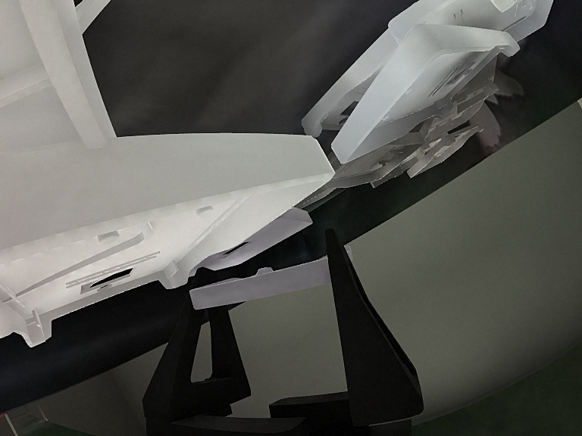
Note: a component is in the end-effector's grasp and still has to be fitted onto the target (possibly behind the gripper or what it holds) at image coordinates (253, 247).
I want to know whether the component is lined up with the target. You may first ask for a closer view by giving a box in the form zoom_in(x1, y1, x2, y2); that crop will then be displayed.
zoom_in(110, 90, 430, 410)
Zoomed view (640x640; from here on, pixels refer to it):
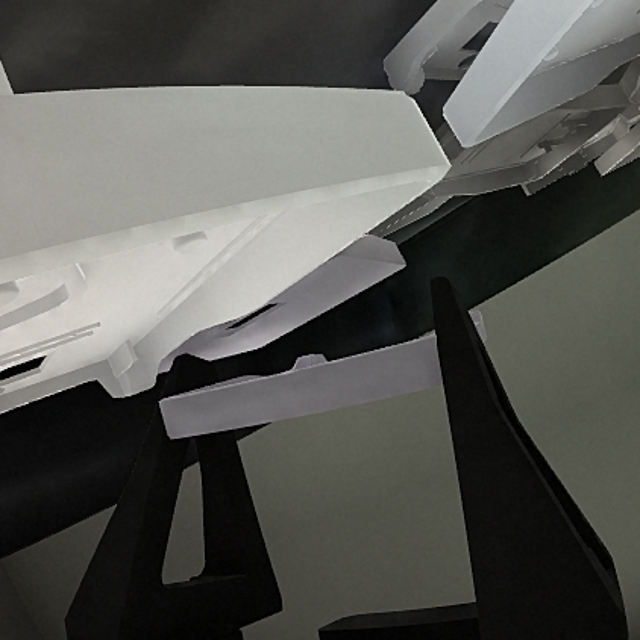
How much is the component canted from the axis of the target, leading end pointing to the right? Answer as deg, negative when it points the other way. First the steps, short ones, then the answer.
Leading end at (345,349)
10 mm back along its center line: (354,383)
If it were straight, that would be at (362,381)
The difference has a component of 7.9 px to the left
At about 3.64 px/mm, that's 7.9 / 3.64 = 2.2 mm
Its tail end leans asin(2.2 / 10) = 13° that way, so its leading end points to the right
Answer: +13
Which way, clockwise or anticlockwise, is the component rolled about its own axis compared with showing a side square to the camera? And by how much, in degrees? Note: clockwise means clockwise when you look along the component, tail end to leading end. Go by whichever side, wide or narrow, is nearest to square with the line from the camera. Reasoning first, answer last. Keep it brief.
Across its leading end, its midline runs from (242,374) to (463,317)
Square to the camera, that would run from (228,378) to (462,317)
So it's rolled about 21° anticlockwise
Answer: anticlockwise, 21°
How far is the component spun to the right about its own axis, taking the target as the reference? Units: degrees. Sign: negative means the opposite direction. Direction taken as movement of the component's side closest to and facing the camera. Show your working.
Across its leading end, its midline runs from (242,374) to (463,317)
Matched to the target, that would run from (239,375) to (464,317)
So it's rolled about 3° to the left
Answer: -3
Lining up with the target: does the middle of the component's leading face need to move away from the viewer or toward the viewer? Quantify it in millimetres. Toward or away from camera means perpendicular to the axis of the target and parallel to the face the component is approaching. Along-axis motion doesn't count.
Unclear from this view: probably between 2.0 mm away and 17.0 mm away. A closer look or another angle would help.
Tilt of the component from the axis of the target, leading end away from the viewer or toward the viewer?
toward
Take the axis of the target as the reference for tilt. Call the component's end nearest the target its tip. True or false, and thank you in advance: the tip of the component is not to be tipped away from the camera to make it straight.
False
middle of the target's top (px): (287,315)
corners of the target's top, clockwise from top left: (118,383), (340,253), (409,264), (258,348)
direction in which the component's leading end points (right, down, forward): [-0.26, -0.96, 0.12]
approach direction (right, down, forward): [-0.47, -0.87, 0.16]
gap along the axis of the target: 17.4 mm
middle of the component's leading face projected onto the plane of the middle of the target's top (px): (316,293)
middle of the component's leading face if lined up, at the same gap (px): (313,366)
